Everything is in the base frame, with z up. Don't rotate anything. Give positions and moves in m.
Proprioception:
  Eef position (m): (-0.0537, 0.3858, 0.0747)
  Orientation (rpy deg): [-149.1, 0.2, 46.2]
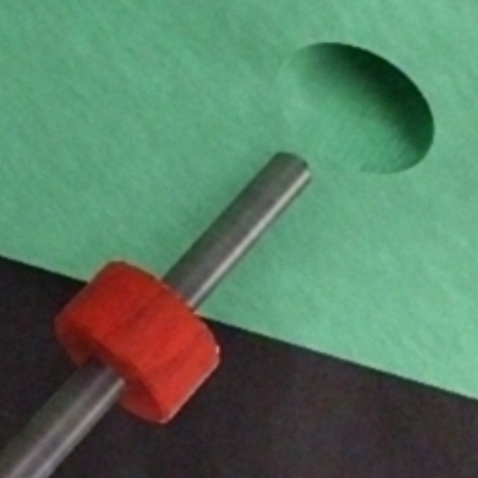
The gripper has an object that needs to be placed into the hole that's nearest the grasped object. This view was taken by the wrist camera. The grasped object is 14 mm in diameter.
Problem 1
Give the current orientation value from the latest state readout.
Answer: [-149.1, 0.2, 46.2]
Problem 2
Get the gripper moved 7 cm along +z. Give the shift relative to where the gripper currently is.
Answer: (0.0000, 0.0000, 0.0700)
